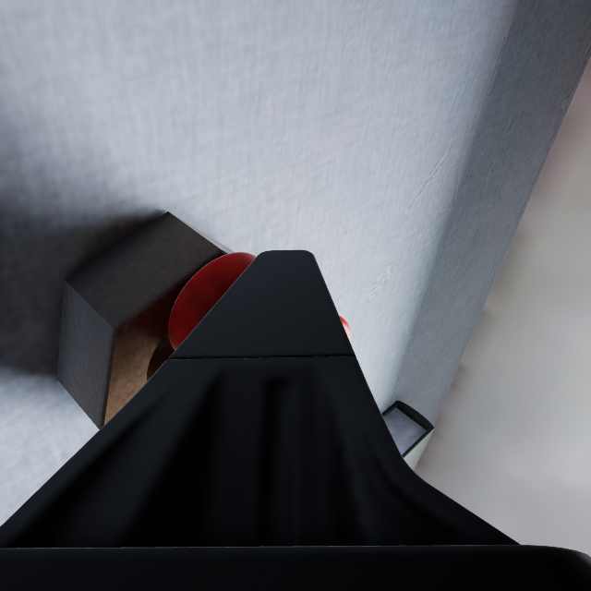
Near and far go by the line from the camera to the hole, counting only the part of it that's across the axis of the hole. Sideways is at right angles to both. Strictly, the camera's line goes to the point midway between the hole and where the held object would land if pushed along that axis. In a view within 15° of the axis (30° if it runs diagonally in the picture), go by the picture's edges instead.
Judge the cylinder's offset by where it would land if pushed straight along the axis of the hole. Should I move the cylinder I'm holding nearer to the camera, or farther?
I should move it farther.
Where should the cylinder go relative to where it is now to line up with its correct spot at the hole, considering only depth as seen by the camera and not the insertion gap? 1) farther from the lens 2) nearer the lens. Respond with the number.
1
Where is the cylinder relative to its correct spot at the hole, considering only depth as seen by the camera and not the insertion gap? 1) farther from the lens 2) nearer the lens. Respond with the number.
2
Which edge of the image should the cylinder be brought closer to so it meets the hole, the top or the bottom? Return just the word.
bottom
